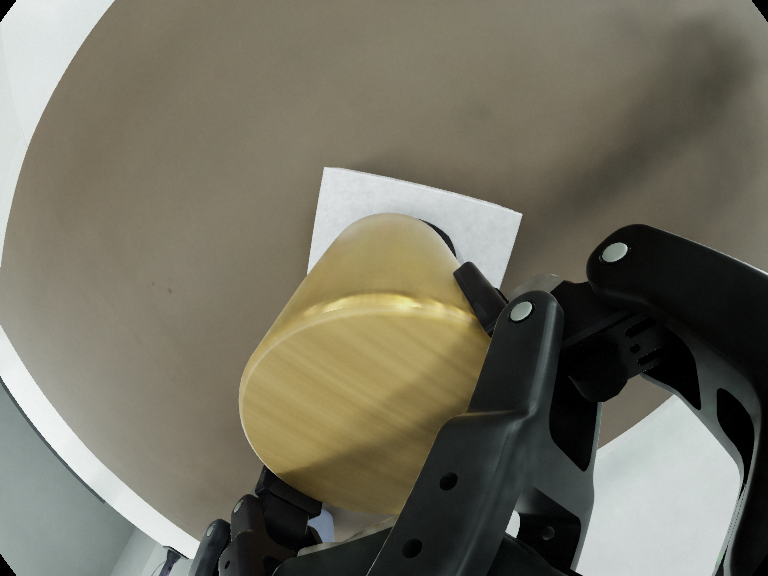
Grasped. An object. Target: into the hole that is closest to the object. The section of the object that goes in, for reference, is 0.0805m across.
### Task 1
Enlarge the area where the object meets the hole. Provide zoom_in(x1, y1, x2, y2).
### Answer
zoom_in(140, 130, 530, 520)
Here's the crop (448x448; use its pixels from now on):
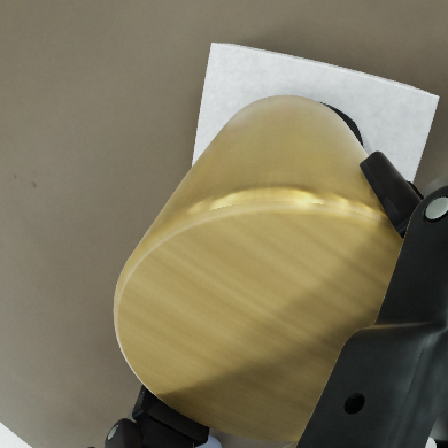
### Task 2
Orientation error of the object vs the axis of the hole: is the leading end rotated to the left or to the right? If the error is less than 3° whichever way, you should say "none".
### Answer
none
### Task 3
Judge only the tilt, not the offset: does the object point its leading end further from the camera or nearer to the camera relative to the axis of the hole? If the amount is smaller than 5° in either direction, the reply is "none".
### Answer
none
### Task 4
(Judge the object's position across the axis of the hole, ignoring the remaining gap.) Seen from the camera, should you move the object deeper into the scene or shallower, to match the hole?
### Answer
Deeper
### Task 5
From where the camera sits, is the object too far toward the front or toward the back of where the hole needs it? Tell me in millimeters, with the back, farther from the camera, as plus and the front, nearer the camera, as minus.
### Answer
-5 mm
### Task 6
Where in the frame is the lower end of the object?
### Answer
[286, 168]
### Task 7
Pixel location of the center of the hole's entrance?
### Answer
[297, 176]
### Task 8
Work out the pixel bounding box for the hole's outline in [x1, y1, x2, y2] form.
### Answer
[220, 98, 375, 244]
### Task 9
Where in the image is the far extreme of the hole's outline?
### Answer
[296, 245]
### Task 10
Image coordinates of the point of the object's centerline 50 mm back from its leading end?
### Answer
[285, 207]
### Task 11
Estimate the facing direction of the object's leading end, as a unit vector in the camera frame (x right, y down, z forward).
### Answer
[0.02, -0.36, 0.93]
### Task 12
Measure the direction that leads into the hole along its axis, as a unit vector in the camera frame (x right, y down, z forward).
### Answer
[0.04, -0.35, 0.94]
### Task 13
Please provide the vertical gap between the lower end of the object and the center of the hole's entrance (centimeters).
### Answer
0.2 cm
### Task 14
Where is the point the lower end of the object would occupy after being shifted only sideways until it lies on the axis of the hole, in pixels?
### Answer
[297, 177]
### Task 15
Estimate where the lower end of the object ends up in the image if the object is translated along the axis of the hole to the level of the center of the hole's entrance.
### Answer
[286, 167]
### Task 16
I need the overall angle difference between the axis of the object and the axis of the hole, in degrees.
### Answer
1°
